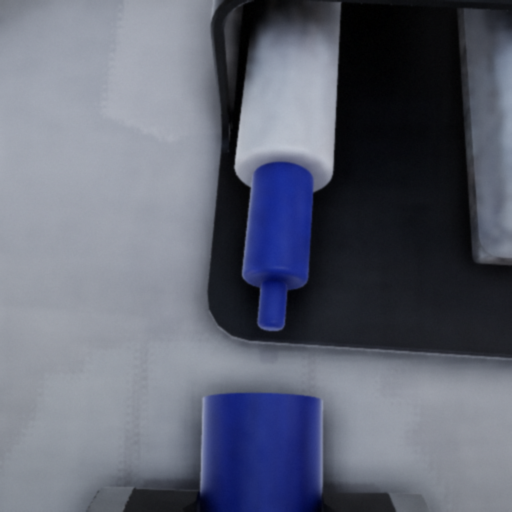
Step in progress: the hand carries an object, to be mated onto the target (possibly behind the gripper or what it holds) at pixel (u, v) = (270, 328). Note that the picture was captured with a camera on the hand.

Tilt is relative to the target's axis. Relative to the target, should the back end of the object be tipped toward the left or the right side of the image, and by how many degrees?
Toward the left side, 3 degrees
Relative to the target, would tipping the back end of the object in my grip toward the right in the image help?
No
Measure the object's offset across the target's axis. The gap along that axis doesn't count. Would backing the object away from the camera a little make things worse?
Yes
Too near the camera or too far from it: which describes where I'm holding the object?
Too far from it.
